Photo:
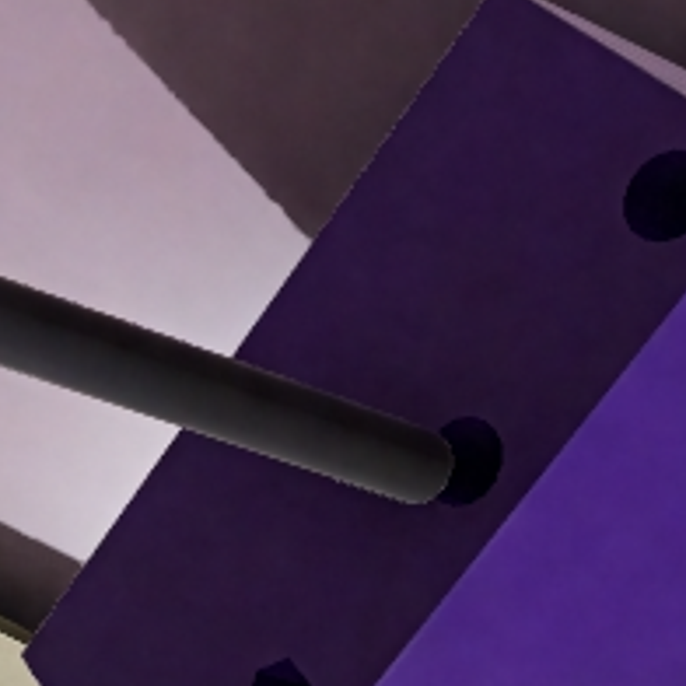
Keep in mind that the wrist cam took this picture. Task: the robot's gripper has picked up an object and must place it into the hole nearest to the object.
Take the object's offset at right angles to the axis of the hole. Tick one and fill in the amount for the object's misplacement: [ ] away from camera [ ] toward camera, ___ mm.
Toward camera, 1.3 mm

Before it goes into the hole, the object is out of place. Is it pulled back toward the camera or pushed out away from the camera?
Pulled back

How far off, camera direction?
1.3 mm too close to the camera.

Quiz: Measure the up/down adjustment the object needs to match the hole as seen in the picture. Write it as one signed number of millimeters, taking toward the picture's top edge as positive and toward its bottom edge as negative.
+2.0 mm

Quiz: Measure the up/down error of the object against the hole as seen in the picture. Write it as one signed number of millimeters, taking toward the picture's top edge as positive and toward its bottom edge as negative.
-2.0 mm
